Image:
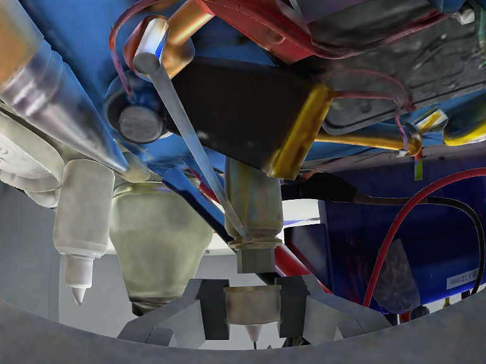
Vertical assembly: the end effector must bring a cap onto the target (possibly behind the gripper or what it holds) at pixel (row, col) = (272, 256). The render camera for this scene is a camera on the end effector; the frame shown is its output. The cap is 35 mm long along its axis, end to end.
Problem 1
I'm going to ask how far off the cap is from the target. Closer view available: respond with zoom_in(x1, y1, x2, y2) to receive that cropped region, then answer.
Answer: zoom_in(180, 220, 310, 350)
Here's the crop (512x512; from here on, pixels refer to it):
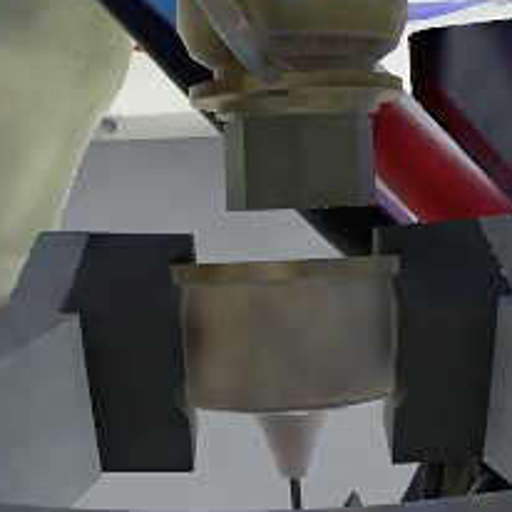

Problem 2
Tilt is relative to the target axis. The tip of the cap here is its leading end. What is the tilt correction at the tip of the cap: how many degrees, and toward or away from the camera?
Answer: 4° toward the camera

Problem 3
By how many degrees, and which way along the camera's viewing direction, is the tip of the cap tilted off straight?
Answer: 4° away from the camera

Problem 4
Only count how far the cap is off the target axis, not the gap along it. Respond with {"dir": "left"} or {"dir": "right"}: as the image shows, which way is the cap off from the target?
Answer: {"dir": "left"}

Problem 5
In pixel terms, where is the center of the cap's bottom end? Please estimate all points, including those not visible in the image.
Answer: (284, 262)

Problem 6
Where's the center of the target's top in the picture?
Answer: (301, 208)

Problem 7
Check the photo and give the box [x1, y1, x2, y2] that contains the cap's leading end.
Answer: [171, 255, 397, 267]

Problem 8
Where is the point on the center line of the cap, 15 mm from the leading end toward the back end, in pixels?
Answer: (291, 429)

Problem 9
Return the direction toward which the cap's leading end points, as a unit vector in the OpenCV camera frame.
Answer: [-0.04, -0.90, 0.44]

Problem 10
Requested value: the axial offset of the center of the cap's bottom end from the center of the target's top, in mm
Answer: 4.8

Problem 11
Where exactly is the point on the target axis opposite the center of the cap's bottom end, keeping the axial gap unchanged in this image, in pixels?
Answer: (303, 259)
